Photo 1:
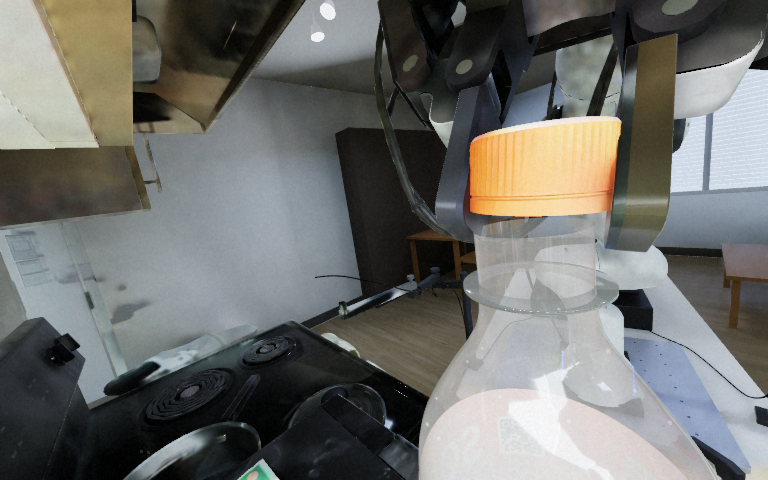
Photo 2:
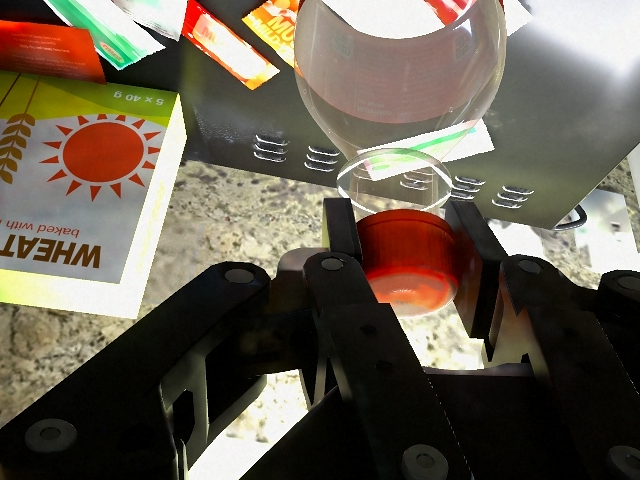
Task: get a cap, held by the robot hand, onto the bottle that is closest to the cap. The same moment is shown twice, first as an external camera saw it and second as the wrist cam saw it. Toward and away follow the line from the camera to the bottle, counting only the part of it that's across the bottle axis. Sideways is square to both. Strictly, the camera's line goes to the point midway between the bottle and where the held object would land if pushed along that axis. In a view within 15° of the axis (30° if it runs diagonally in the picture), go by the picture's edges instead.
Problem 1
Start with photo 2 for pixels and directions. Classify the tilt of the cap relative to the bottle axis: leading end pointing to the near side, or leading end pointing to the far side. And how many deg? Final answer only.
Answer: 1 degree to the far side

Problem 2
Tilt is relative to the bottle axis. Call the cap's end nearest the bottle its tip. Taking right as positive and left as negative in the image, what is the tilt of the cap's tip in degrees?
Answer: -4°
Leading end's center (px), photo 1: (535, 207)
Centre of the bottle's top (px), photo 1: (531, 278)
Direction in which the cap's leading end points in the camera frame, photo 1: [0.08, 0.98, 0.20]
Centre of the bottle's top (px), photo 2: (393, 189)
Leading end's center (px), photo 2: (398, 241)
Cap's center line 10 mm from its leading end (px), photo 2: (400, 273)
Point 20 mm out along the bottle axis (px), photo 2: (392, 248)
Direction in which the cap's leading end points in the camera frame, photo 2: [0.01, -0.83, 0.55]
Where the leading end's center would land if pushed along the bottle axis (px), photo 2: (399, 189)
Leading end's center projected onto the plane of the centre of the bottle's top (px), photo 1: (539, 278)
